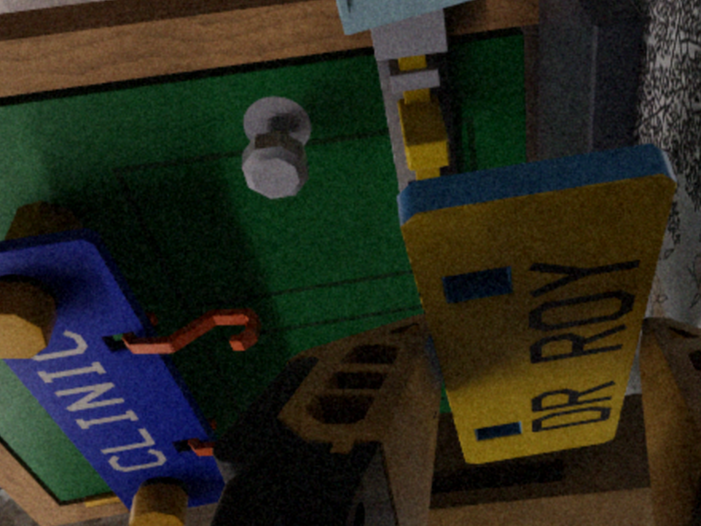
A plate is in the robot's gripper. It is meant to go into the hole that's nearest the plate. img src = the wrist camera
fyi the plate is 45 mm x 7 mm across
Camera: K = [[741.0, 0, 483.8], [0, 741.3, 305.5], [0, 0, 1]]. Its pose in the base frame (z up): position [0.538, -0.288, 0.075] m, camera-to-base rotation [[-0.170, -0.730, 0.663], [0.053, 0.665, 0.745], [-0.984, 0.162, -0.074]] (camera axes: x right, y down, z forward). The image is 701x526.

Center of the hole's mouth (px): [495, 476]
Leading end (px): [538, 442]
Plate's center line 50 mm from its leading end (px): [537, 373]
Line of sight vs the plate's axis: 19°
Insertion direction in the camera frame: [0.05, 0.66, 0.75]
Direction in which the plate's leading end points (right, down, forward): [0.07, 0.50, 0.86]
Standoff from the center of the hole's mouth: 24.1 mm
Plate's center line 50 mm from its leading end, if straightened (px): [538, 338]
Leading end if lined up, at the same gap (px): [491, 437]
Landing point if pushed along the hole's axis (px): [538, 481]
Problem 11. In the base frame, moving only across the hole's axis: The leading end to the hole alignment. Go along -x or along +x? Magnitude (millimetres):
+x, 4.6 mm
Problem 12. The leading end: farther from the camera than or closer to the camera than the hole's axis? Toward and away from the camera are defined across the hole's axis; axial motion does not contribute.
Closer
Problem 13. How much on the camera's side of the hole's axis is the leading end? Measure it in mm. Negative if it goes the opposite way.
2.4
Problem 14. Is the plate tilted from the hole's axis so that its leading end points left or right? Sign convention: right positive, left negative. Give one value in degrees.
1
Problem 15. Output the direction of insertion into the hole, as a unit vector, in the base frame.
[0.00, 1.00, 0.00]
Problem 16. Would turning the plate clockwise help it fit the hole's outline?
Yes.
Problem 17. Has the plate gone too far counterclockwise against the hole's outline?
Yes
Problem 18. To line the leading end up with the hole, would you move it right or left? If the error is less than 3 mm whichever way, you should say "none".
Left
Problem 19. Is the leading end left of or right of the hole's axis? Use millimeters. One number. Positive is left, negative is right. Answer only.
-14.2
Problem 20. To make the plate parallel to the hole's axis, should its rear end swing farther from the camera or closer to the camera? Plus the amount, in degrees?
Farther, 12°
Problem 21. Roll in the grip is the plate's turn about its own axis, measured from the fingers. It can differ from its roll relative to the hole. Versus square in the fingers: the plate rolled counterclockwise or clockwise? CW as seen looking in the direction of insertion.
Counterclockwise
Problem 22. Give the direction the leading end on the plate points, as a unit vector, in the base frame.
[0.20, 0.98, -0.05]
